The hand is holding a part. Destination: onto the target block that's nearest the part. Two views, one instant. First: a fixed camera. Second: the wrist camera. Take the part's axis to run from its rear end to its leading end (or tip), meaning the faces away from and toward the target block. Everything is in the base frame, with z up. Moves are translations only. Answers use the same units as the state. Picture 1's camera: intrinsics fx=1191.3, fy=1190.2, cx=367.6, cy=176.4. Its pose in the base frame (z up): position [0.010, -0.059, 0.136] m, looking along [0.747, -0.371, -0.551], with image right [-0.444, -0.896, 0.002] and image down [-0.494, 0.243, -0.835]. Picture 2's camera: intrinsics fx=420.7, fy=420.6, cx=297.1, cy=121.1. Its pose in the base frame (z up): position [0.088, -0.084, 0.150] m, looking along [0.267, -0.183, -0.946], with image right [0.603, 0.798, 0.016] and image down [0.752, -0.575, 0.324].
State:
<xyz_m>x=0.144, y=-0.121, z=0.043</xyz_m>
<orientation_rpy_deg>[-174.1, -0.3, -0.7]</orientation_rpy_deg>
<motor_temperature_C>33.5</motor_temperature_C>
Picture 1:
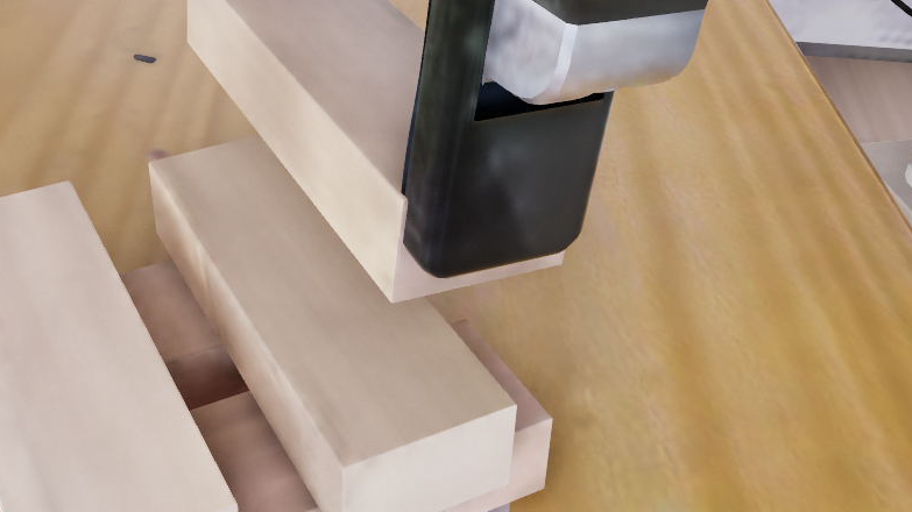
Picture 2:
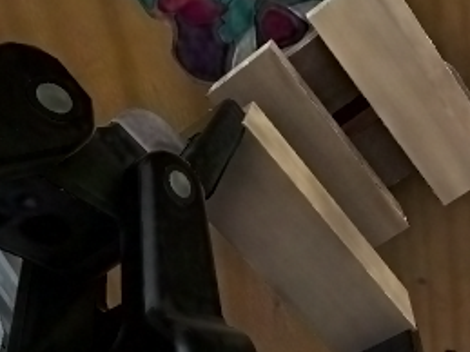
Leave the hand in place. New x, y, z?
x=0.144, y=-0.121, z=0.043

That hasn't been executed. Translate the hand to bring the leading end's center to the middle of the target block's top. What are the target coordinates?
x=0.137, y=-0.111, z=0.028

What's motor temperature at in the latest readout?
33.5 C
